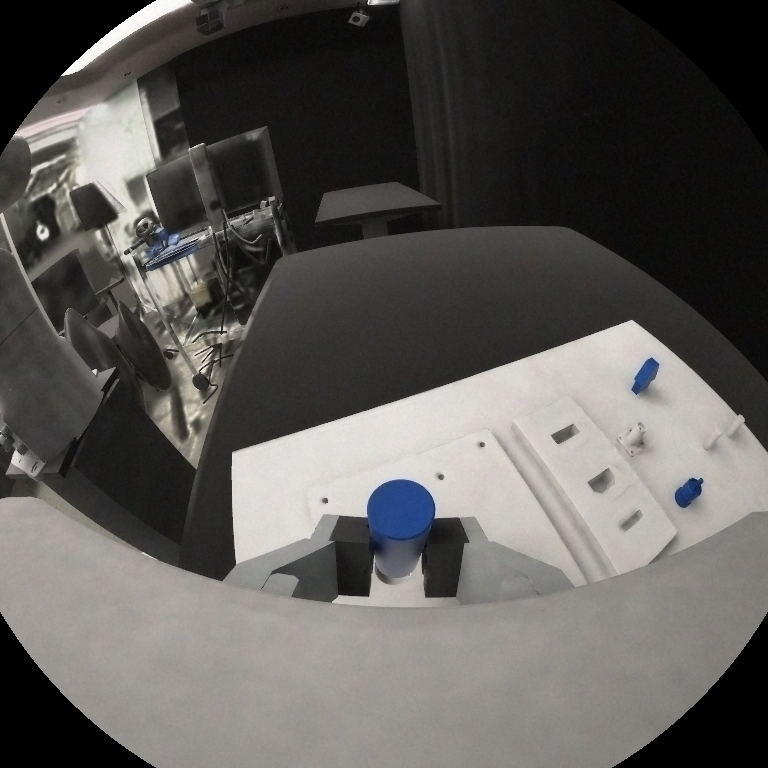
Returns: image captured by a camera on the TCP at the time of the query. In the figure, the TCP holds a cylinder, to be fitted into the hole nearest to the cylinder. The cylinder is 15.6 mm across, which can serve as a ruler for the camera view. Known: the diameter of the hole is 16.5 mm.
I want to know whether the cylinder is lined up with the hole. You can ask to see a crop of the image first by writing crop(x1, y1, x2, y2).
crop(320, 460, 470, 610)
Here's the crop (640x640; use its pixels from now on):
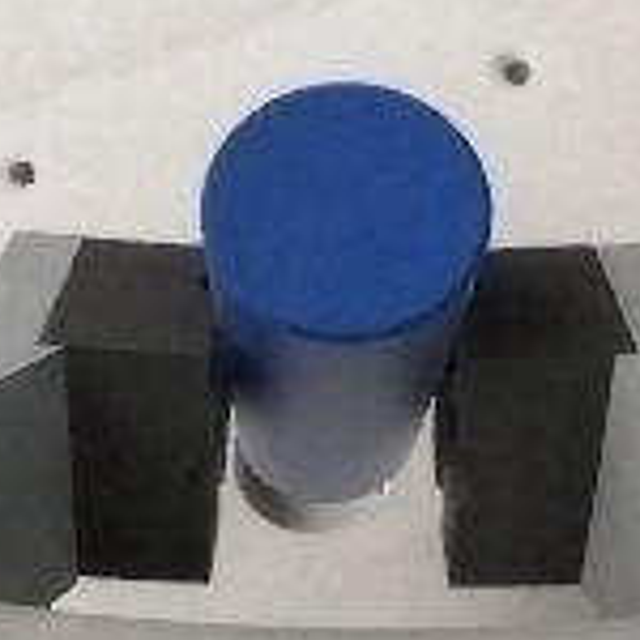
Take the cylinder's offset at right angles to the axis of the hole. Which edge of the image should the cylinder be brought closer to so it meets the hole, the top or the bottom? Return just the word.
top
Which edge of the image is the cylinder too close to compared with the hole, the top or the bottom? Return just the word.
bottom
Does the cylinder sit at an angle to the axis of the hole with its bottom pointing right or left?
left
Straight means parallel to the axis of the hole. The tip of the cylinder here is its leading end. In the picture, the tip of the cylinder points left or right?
left
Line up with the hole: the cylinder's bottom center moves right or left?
left
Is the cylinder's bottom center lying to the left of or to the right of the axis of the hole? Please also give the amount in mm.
3.7 mm right
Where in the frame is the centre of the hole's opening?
x=313, y=458
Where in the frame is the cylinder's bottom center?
x=327, y=419
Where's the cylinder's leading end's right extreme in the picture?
x=418, y=416
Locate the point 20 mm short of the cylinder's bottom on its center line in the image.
x=333, y=356
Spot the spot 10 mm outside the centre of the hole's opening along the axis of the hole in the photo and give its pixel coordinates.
x=304, y=438
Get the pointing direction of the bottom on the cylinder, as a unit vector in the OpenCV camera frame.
[0.01, 0.72, 0.69]
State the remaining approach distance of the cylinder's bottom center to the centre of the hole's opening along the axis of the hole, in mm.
Hard to tell from nearly end-on: probably 25 to 41 mm. A side view would settle it.
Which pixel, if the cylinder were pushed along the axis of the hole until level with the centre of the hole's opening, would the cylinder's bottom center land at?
x=349, y=479
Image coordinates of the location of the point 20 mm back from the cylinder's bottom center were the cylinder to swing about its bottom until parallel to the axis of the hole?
x=304, y=355
